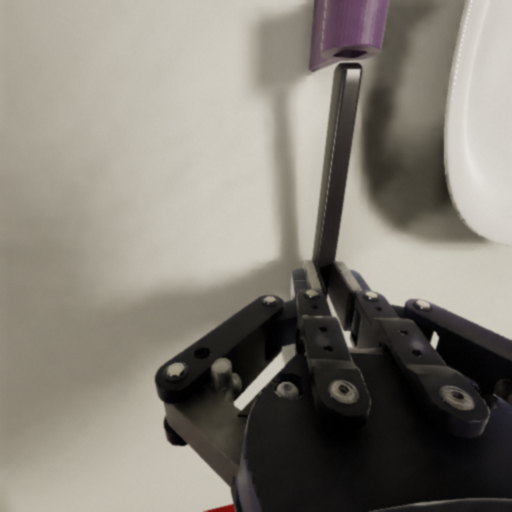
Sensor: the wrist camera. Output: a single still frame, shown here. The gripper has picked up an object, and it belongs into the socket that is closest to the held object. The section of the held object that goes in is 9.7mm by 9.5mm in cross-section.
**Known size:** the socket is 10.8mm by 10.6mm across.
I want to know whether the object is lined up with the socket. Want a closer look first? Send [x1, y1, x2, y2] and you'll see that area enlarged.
[280, 30, 430, 180]
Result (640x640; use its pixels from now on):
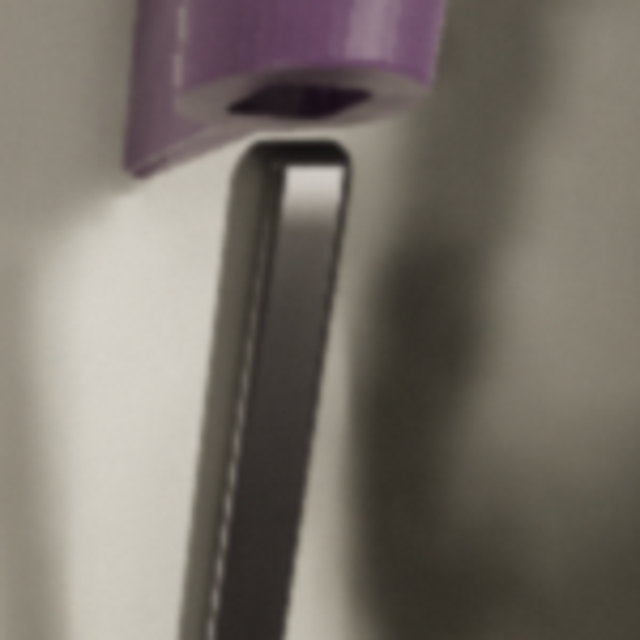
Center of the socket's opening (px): (298, 102)
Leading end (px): (295, 138)
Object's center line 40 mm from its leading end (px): (235, 576)
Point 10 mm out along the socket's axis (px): (281, 230)
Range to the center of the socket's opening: 13.9 cm
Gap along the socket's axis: 2.2 mm
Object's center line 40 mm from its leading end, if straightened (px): (238, 585)
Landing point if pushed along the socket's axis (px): (298, 110)
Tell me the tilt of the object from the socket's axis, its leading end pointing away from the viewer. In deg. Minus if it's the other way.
-8
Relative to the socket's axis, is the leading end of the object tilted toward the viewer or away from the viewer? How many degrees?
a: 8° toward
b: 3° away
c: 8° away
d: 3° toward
a
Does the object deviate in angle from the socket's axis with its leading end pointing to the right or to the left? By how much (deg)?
Right, 1°
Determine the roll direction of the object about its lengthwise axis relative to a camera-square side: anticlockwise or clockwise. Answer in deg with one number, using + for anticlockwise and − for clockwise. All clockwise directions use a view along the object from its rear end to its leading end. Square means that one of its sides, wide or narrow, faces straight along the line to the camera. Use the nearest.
-27
